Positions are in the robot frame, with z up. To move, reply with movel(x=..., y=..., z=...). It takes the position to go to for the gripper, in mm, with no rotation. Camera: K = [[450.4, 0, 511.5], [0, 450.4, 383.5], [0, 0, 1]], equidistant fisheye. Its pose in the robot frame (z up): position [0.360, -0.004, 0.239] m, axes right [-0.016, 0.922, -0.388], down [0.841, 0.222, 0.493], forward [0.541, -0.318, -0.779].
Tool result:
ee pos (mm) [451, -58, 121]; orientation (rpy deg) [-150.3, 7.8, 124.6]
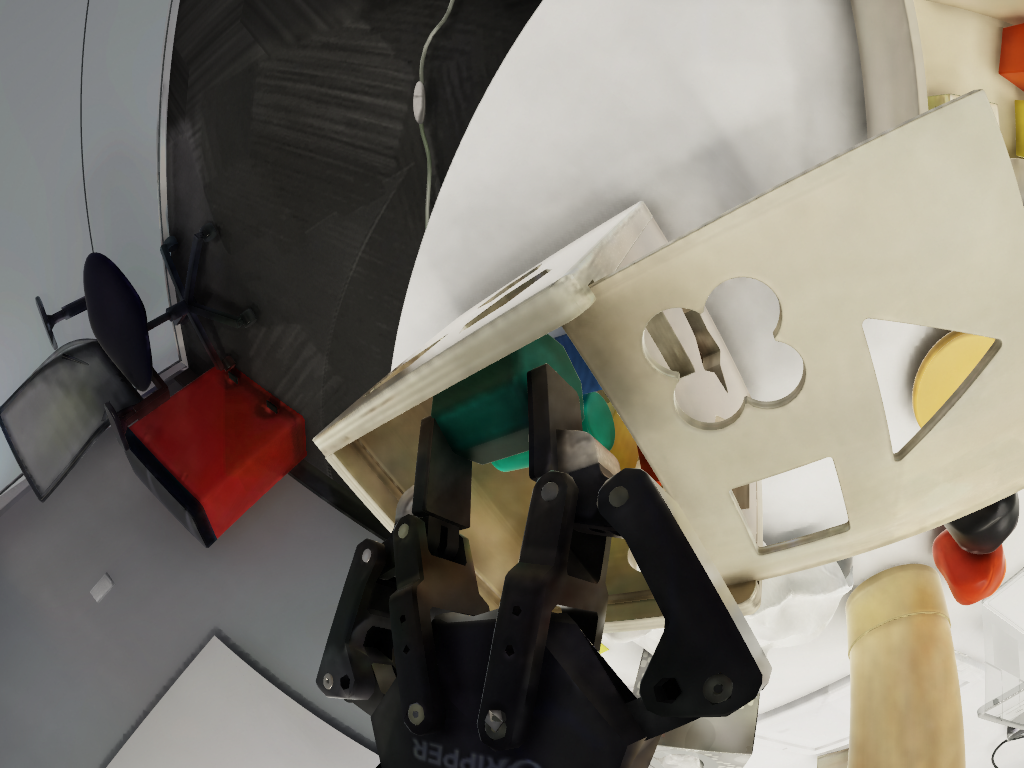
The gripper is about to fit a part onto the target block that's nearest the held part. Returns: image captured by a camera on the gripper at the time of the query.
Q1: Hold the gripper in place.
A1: movel(x=451, y=-58, z=121)
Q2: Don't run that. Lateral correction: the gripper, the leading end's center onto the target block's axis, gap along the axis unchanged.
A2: movel(x=456, y=-52, z=121)
